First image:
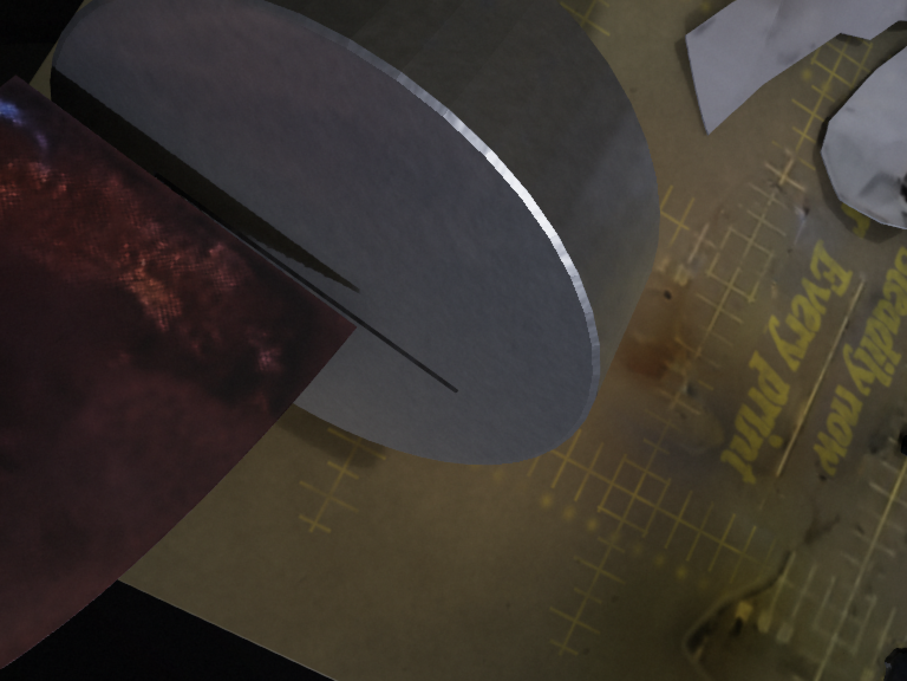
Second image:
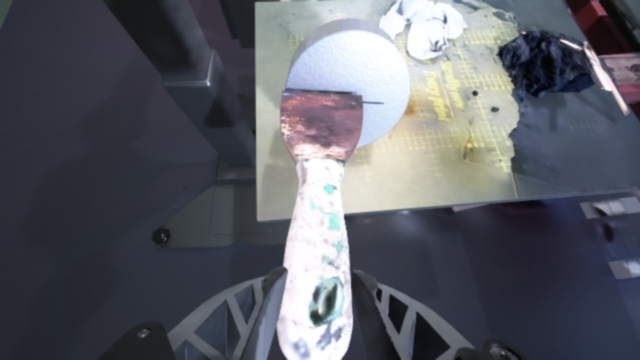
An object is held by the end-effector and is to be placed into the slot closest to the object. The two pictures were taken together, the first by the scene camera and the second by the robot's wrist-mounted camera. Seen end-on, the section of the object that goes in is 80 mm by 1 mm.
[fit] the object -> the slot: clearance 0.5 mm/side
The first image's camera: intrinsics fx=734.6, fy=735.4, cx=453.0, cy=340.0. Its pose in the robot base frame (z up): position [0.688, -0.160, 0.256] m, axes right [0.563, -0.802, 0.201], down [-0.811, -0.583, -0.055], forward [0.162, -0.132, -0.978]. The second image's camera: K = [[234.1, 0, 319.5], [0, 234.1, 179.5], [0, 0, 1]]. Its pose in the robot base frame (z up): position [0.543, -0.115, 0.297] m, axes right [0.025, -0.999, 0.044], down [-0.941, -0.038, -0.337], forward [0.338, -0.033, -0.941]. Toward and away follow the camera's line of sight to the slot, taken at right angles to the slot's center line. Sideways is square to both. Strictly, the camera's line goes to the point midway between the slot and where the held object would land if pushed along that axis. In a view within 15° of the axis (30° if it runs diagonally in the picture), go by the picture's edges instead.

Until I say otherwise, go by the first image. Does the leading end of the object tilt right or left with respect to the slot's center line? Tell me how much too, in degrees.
1° right
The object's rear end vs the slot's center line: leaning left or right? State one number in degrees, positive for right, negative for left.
-1
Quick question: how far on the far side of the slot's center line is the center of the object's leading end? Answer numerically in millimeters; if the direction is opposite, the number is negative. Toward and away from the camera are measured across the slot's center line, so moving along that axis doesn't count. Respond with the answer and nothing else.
-7
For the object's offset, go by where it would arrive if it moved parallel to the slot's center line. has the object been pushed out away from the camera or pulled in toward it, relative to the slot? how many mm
pulled in toward the camera, 7 mm
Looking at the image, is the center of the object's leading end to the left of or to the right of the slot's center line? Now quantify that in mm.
28 mm left
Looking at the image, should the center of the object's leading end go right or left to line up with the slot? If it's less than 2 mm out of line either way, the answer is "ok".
Right
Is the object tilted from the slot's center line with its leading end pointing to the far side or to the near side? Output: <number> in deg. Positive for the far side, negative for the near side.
-1
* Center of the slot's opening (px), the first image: (310,286)
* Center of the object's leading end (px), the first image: (192,205)
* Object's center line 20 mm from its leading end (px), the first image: (122,273)
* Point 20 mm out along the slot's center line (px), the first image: (258,352)
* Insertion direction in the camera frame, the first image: [0.44, -0.73, 0.53]
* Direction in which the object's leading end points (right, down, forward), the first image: [0.45, -0.72, 0.52]
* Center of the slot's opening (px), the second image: (346,101)
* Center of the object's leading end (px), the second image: (322,93)
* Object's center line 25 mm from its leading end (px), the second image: (322,106)
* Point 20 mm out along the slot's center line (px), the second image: (348,111)
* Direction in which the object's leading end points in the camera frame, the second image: [0.02, -0.74, 0.67]
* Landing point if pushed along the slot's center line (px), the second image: (322,89)
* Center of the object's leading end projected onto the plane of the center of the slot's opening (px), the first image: (215,182)
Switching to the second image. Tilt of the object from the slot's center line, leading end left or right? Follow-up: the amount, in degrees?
1° right
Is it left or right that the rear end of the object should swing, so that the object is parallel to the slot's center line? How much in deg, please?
1° right
